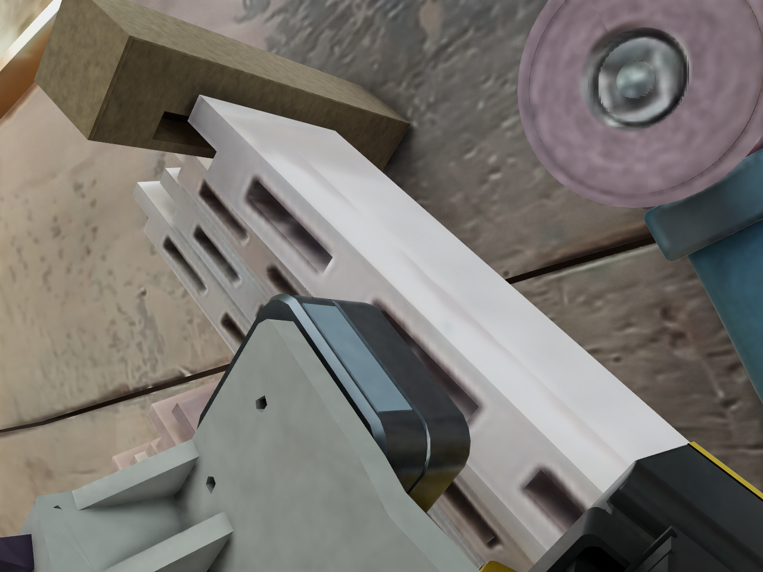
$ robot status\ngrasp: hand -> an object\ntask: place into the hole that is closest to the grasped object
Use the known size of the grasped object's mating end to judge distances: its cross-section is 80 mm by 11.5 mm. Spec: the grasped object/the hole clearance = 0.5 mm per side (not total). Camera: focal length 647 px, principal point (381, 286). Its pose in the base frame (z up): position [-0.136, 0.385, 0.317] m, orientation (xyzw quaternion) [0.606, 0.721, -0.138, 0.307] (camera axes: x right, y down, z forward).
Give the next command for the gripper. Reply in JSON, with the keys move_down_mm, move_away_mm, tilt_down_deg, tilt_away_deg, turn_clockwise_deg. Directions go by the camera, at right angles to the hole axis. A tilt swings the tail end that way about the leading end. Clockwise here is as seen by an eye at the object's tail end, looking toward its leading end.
{"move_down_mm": 14.3, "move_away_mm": -0.1, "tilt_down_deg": -1, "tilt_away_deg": 3, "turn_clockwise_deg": 1}
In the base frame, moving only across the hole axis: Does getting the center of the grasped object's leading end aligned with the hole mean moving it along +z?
Yes
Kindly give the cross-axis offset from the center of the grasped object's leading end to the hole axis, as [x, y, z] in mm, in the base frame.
[11.0, -5.5, 7.4]
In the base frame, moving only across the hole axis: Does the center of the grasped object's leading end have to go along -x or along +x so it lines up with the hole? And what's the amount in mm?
11.0 mm +x
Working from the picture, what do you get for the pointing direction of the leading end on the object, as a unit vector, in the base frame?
[-0.44, -0.90, -0.06]
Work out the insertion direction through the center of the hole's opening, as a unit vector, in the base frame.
[-0.45, -0.89, 0.00]
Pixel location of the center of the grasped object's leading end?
(269, 126)
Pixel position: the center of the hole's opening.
(234, 139)
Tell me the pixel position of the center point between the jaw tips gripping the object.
(644, 540)
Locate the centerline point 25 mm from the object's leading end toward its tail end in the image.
(303, 158)
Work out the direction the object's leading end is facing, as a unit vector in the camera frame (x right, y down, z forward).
[-0.64, -0.63, 0.44]
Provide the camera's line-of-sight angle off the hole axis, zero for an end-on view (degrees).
50
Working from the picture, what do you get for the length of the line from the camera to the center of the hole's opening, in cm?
29.7 cm
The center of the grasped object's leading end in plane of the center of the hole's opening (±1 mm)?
No
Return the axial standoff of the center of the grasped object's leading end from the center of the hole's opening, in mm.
9.0
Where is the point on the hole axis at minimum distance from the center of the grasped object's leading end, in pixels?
(246, 151)
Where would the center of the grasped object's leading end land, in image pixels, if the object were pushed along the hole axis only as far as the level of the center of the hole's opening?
(256, 115)
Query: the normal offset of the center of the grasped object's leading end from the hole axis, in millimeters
14.3
